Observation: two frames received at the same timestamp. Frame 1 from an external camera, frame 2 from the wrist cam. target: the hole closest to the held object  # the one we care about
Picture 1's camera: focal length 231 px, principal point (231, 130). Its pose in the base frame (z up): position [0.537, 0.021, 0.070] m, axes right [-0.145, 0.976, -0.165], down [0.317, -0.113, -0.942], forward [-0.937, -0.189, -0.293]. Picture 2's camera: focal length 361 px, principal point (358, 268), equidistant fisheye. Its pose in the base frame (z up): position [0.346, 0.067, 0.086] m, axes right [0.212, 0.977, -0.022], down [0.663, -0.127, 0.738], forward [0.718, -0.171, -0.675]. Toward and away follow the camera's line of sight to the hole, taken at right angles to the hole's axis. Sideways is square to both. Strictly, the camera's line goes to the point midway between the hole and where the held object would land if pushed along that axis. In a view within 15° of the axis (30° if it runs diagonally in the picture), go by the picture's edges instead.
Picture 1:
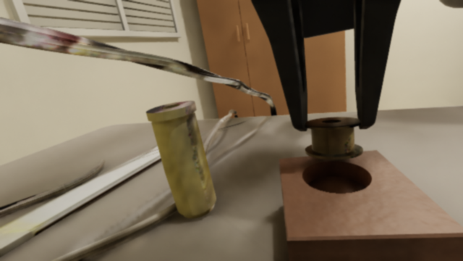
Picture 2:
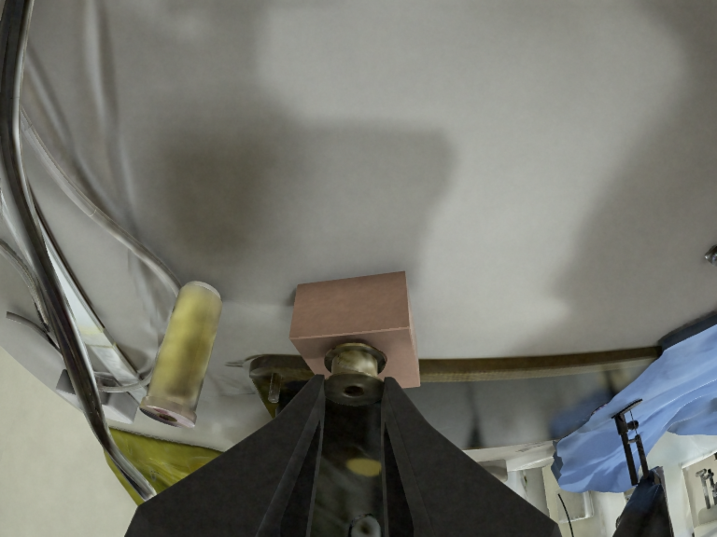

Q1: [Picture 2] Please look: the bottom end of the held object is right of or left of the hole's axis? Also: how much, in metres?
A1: 0.0004 m left
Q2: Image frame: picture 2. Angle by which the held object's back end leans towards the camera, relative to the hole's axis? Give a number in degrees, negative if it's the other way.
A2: 7
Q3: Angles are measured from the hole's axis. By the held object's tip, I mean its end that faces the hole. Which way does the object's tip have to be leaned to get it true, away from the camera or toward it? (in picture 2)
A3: Toward
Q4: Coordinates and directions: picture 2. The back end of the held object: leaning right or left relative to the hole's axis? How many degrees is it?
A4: 0 deg
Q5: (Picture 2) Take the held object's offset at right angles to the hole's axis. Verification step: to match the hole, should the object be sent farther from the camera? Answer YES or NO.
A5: YES
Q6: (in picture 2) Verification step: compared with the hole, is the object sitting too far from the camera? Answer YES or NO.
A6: NO
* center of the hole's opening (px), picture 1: (335, 175)
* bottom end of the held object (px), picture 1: (332, 151)
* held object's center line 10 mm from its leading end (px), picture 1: (331, 125)
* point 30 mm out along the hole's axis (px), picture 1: (331, 92)
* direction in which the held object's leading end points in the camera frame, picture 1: [0.12, 0.98, 0.18]
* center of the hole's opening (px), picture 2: (356, 360)
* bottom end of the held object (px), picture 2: (354, 361)
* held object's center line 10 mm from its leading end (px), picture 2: (353, 387)
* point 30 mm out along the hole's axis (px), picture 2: (353, 440)
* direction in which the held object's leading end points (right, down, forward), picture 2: [0.02, -0.65, 0.76]
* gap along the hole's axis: 0.0053 m
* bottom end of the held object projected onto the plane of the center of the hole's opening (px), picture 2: (355, 347)
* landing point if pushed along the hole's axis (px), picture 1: (333, 163)
